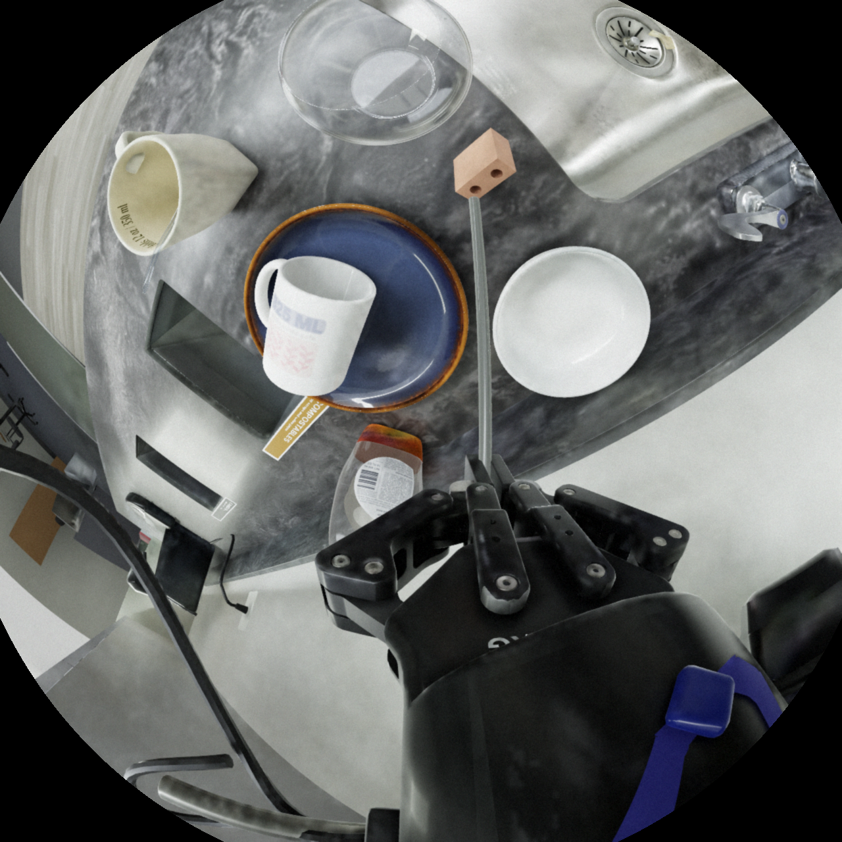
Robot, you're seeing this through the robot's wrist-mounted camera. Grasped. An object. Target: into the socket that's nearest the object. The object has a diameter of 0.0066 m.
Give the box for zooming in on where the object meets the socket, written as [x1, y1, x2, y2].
[430, 160, 530, 260]
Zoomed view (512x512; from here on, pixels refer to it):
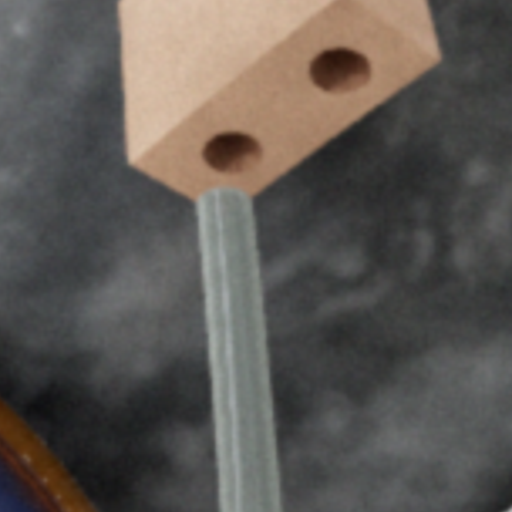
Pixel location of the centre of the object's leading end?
(224, 203)
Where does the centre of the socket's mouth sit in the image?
(232, 153)
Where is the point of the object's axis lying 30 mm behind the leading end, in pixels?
(241, 393)
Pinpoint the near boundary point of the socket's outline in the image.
(230, 132)
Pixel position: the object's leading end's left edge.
(197, 205)
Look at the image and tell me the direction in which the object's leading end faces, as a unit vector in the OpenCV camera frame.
[0.00, -1.00, 0.02]
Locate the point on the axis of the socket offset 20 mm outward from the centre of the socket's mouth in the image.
(243, 262)
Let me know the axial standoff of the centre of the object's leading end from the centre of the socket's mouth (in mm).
3.2 mm
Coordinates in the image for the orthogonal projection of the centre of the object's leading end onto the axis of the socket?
(234, 169)
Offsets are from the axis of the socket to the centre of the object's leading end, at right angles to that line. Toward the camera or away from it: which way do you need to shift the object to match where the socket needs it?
Toward
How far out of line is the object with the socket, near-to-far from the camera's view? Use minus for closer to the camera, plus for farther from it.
+5.9 mm
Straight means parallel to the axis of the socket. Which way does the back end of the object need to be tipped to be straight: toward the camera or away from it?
The back end needs to be tipped toward the camera.
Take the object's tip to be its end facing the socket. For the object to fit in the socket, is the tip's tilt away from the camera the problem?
No
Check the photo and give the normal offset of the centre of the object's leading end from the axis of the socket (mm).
6.1 mm
